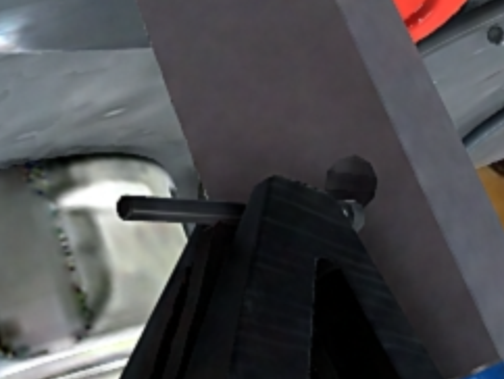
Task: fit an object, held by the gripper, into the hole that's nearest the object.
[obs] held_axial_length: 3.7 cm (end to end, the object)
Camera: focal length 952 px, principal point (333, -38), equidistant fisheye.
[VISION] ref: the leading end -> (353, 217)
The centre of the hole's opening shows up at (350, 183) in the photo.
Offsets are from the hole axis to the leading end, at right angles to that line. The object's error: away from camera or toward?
Toward the camera.
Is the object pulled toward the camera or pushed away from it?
pulled
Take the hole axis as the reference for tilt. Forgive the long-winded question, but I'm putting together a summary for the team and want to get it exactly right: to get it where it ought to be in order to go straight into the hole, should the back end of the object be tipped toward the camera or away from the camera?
Toward
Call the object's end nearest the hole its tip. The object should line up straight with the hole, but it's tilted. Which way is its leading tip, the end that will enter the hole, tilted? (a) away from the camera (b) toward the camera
b
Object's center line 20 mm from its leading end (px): (242, 213)
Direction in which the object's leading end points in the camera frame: [0.62, 0.22, 0.75]
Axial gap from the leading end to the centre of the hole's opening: 2 mm
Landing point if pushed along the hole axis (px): (361, 217)
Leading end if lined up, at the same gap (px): (342, 183)
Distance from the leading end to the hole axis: 5 mm
